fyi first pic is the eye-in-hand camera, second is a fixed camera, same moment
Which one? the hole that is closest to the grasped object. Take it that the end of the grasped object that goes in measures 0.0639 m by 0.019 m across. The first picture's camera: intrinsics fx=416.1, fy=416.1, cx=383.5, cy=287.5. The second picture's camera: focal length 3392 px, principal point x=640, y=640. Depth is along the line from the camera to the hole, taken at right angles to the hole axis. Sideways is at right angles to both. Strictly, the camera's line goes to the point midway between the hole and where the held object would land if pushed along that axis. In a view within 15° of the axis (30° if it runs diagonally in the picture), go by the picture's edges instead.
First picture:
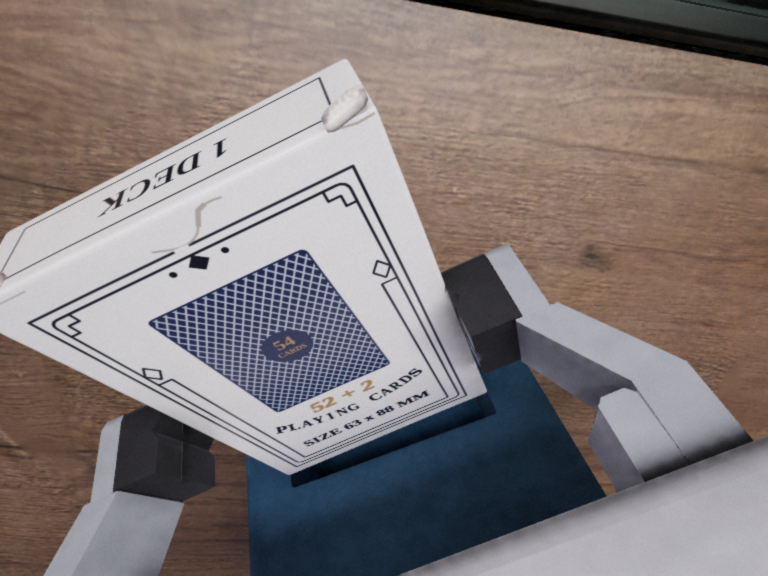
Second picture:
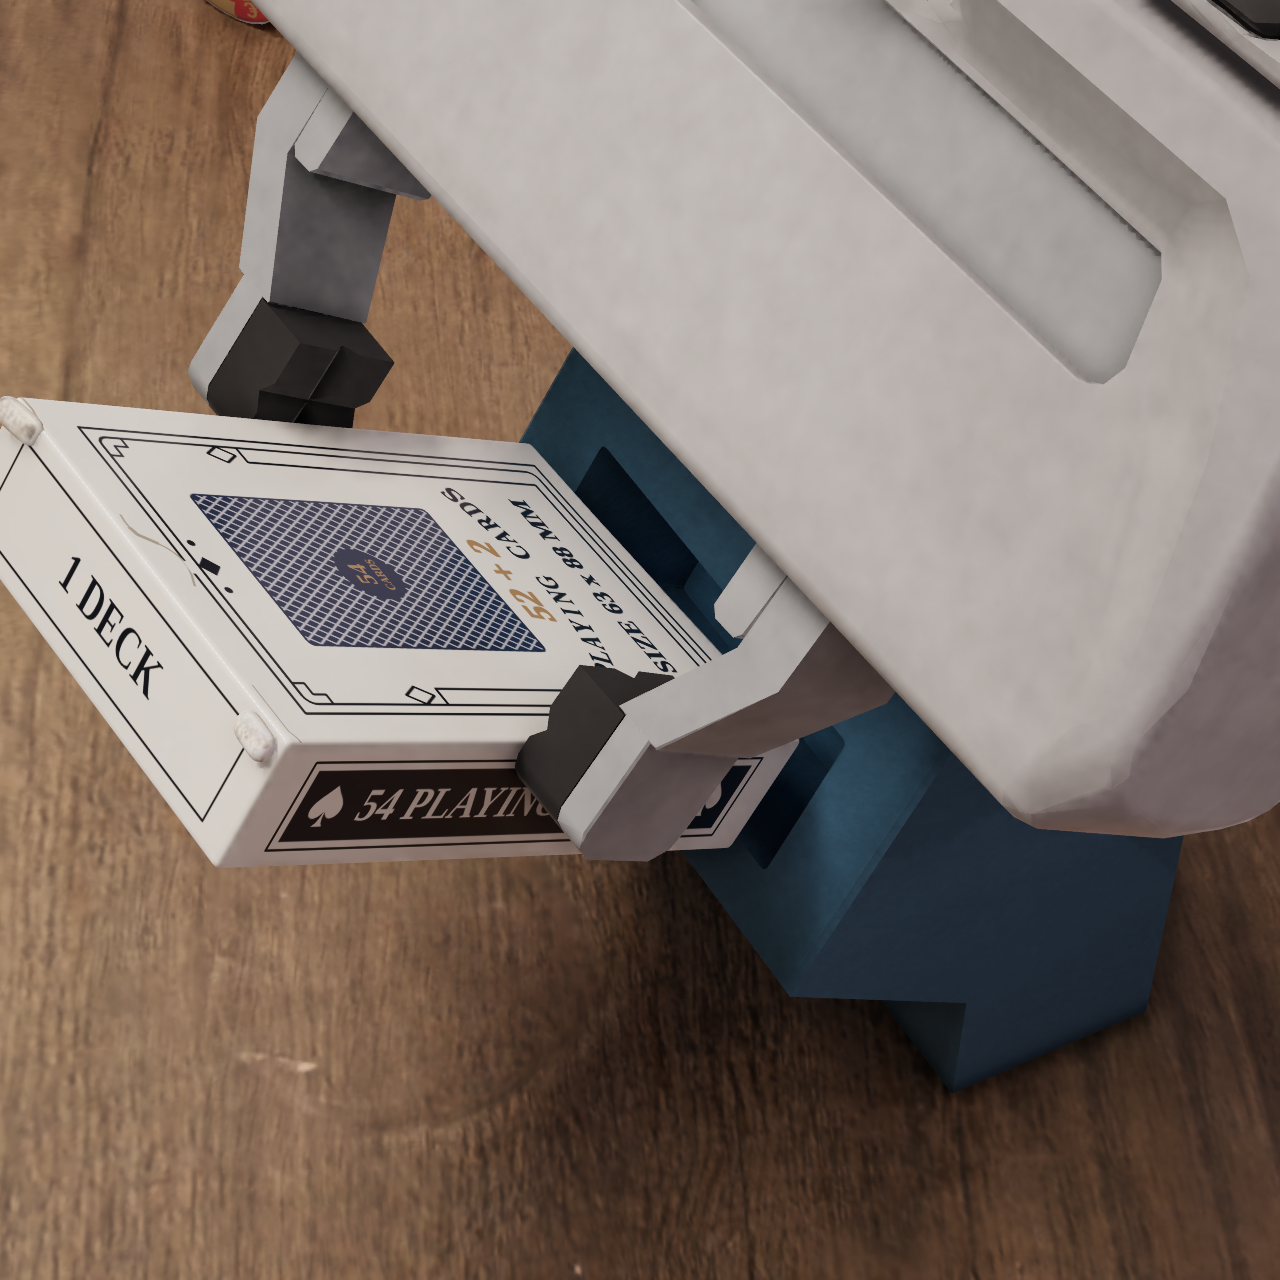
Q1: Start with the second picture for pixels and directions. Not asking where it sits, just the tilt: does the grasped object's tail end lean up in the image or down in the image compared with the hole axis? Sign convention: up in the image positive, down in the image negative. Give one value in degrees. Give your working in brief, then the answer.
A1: Leading end at x=629, y=640
50 mm back along its center line: x=360, y=632
If it were straight, that would be at x=333, y=602
The difference has a component of 26.5 px down in the image
At about 8.01 px/mm, that's 26.5 / 8.01 = 3.3 mm
Its tail end leans asin(3.3 / 50) = 4° that way, so its leading end points up in the image
=> -4
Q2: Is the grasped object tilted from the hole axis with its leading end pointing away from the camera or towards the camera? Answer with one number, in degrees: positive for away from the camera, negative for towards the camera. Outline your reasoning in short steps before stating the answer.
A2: Leading end at x=629, y=640
50 mm back along its center line: x=360, y=632
If it were straight, that would be at x=333, y=602
The difference has a component of 27.8 px towards the camera
At about 4.82 px/mm, that's 27.8 / 4.82 = 5.8 mm
Its tail end leans asin(5.8 / 50) = 7° that way, so its leading end points away from the camera
=> 7
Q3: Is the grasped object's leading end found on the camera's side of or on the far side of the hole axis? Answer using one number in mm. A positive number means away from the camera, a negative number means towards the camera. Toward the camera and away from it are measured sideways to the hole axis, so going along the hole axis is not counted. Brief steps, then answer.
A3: The second picture: leading end at x=629, y=640, hole at x=681, y=650
The first picture: leading end at x=378, y=406, hole at x=385, y=418
Let g be the gap along the axis, d the offset away from the second picture's camera, and s the offset downward in the second picture
s ≈ -0.4 mm
In the second picture it looks 7.2 mm out along the axis: 0.74 g + 0.68 d = 7.2
In the first picture it looks -0.4 mm across the axis (right is positive): 0.92 d - 0.39 s = -0.4
Solving: g = 10.3 mm, d = -0.6 mm
=> -0.6
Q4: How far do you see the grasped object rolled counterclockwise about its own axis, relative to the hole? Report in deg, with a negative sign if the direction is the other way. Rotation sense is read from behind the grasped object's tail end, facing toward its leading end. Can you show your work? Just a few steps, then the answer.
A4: Across its leading end, its midline runs from x=595, y=693 to x=663, y=585
Matched to the hole, that would run from x=596, y=694 to x=662, y=585
So it's rolled about 1° clockwise
=> -1
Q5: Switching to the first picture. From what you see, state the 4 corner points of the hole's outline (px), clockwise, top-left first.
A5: x=284, y=422, x=468, y=355, x=497, y=413, x=291, y=488
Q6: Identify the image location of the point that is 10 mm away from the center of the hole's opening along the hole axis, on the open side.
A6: x=378, y=404
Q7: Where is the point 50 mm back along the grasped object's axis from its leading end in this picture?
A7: x=296, y=320
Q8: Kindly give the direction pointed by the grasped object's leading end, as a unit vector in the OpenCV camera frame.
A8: [0.34, 0.58, 0.74]
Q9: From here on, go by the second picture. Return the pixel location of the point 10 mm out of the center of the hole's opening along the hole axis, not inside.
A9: x=627, y=643
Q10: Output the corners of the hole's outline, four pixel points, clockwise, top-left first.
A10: x=603, y=443, x=847, y=743, x=764, y=871, x=531, y=566
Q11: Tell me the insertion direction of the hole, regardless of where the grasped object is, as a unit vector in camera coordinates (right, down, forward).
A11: [0.74, 0.10, 0.67]
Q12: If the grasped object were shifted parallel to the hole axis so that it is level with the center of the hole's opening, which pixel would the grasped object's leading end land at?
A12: x=684, y=647
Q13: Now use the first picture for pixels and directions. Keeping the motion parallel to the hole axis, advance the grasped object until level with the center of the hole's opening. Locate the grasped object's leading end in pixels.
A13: x=385, y=420
